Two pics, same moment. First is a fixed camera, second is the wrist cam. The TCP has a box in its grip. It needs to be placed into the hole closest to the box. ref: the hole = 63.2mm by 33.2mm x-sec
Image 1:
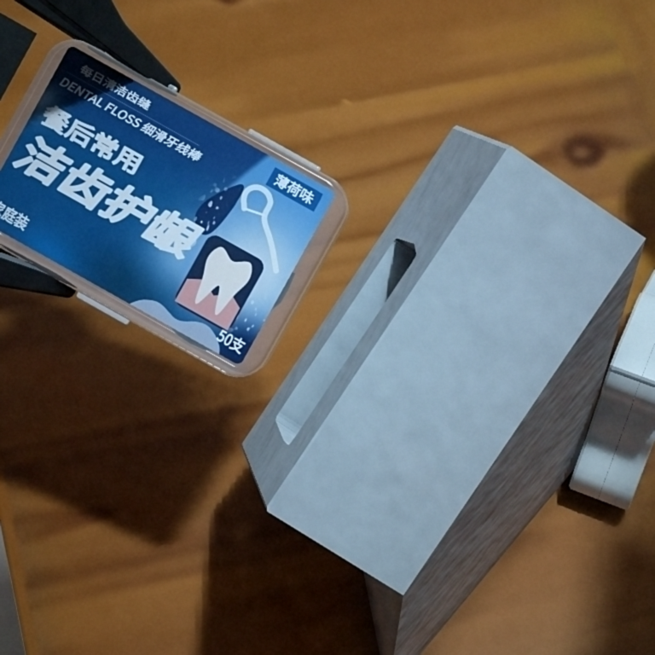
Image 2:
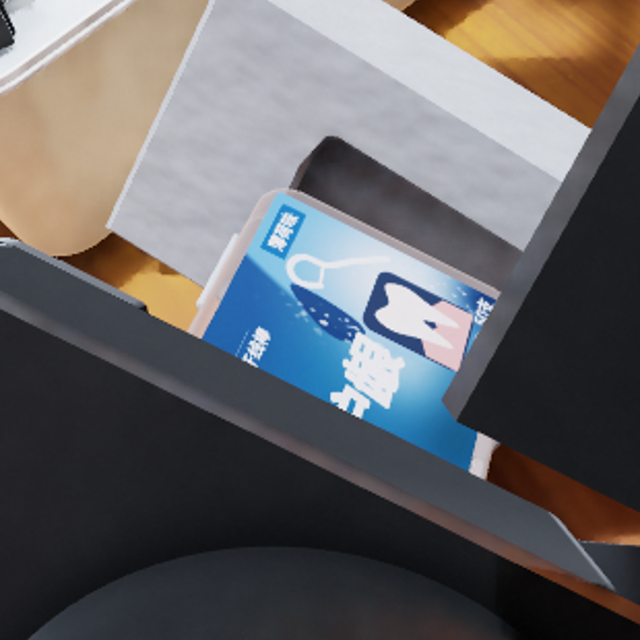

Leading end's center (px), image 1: [307, 290]
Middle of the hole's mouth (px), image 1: [344, 337]
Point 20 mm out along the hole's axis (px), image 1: [283, 298]
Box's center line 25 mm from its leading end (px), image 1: [226, 246]
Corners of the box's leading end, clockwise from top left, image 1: [351, 204], [354, 210], [266, 372], [257, 375]
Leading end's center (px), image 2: [369, 281]
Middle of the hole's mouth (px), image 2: [404, 260]
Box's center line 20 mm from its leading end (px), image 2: [346, 344]
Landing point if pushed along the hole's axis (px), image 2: [382, 252]
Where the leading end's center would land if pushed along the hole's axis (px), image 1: [354, 321]
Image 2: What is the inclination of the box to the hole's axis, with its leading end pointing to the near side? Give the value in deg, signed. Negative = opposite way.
14.8
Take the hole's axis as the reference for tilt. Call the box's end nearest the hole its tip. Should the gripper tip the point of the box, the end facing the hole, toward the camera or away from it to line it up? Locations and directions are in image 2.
Away from it
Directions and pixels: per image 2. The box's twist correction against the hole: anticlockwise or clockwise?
The twist correction is clockwise.
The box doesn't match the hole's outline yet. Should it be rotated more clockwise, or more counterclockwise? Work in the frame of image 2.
It should be rotated more clockwise.
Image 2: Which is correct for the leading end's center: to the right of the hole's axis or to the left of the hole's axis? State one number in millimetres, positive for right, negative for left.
-5.3
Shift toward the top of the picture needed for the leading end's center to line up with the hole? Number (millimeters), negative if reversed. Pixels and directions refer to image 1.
-5.2
